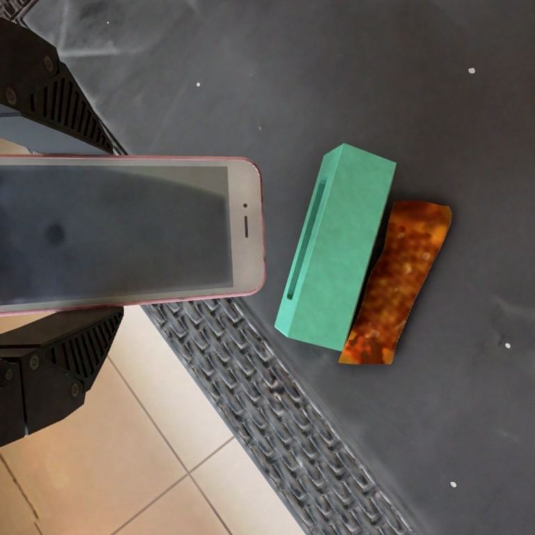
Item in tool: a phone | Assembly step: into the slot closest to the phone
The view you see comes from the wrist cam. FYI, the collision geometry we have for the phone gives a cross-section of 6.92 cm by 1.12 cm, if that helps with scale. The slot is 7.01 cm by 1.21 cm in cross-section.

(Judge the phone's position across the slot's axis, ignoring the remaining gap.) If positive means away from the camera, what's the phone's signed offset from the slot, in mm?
-7 mm
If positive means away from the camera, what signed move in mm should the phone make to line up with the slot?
+7 mm
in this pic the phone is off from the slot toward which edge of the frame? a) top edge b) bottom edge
b
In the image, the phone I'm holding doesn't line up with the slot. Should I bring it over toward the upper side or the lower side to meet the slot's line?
upper
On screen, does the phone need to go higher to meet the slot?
Yes
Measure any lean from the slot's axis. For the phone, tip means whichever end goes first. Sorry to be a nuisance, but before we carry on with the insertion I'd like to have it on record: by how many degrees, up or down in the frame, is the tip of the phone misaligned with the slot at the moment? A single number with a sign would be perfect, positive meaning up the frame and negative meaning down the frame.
+19°
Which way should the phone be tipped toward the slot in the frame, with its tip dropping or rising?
dropping
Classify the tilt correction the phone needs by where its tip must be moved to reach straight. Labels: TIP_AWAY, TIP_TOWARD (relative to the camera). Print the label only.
TIP_TOWARD
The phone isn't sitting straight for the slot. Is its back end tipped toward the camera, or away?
Toward
